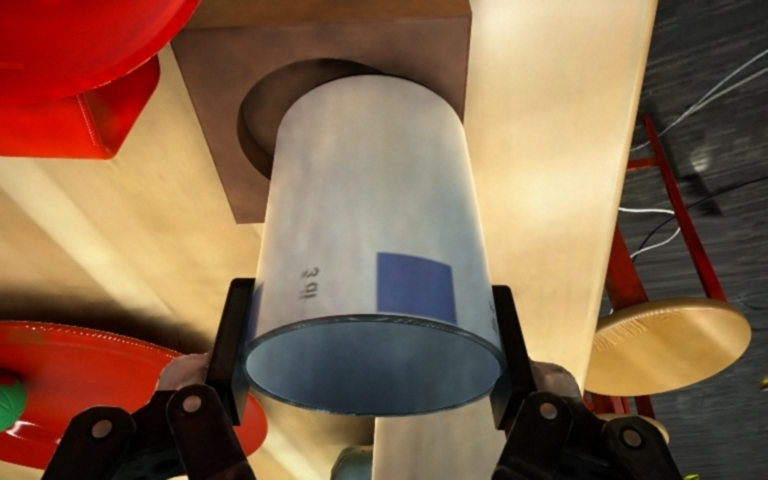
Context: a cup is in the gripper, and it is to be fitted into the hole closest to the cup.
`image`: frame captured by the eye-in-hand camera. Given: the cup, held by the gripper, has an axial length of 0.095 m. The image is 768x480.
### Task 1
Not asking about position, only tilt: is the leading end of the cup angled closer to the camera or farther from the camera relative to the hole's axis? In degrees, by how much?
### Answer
Closer, 4 degrees
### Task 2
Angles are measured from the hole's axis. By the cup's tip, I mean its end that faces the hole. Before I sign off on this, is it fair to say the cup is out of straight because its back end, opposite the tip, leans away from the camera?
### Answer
Yes
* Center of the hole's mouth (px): [331, 137]
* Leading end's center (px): [371, 141]
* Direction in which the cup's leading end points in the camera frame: [-0.01, -0.80, 0.60]
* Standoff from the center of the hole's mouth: 2.7 mm
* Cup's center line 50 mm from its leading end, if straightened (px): [372, 241]
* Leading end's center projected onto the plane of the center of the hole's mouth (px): [371, 137]
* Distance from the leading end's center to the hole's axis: 15.2 mm
